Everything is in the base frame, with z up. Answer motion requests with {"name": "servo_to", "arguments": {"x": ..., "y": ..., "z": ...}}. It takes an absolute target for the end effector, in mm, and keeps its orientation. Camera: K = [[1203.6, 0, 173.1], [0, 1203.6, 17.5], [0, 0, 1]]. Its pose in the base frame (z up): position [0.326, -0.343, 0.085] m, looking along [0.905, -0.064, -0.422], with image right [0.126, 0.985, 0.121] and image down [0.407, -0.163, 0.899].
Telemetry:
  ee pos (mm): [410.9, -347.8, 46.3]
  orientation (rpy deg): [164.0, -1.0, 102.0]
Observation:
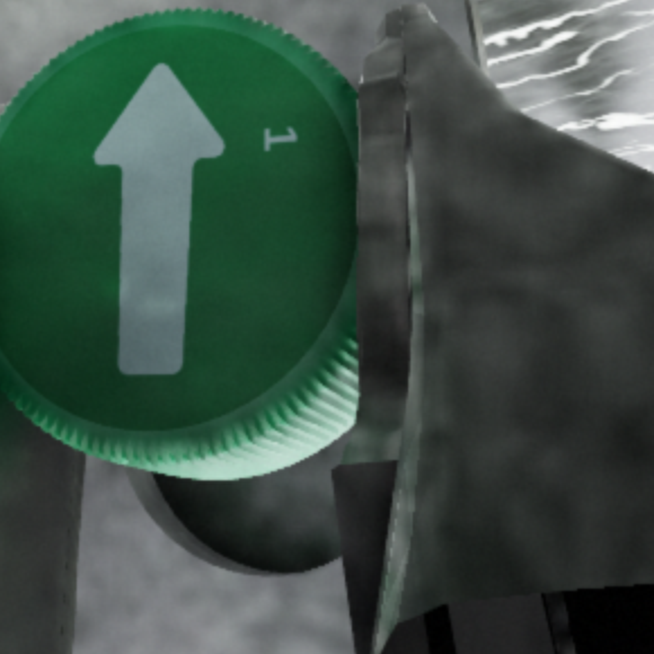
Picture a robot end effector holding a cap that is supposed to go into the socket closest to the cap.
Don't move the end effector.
{"name": "servo_to", "arguments": {"x": 410.9, "y": -347.8, "z": 46.3}}
